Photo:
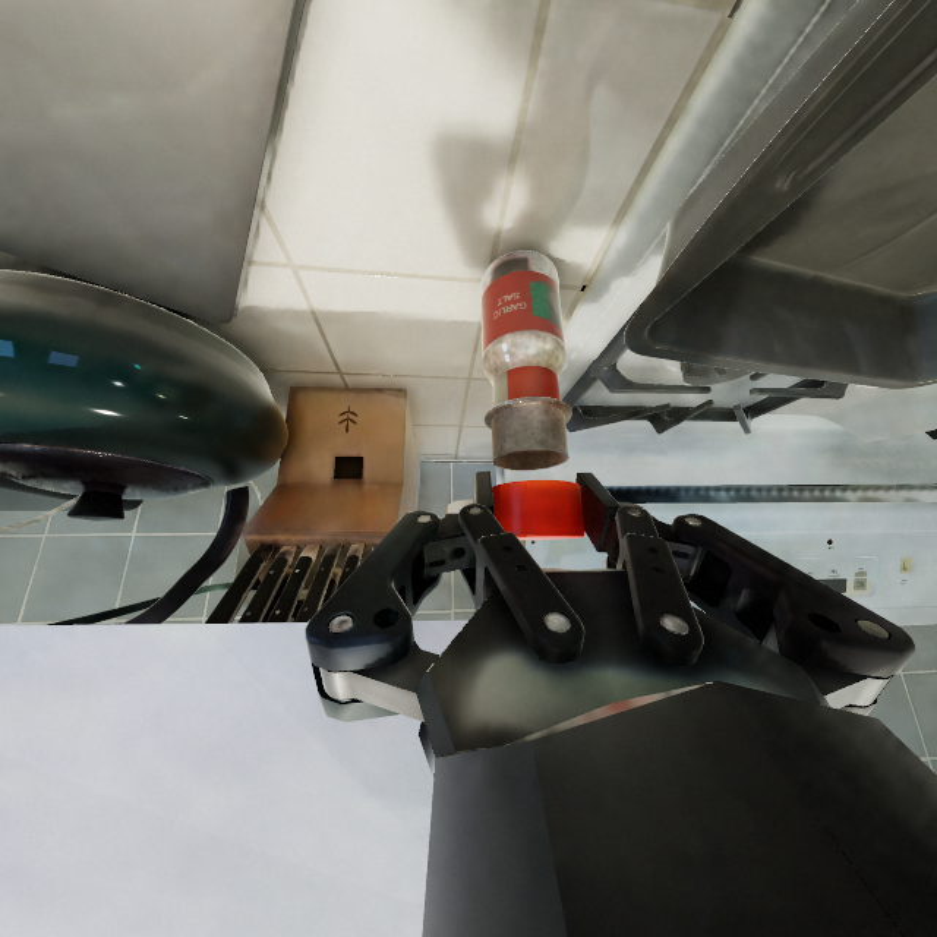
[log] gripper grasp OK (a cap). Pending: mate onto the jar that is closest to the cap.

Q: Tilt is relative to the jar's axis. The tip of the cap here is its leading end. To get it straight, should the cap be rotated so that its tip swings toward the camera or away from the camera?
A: Away from the camera
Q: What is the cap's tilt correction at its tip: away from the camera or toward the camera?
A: The tip needs 2° away from the camera.
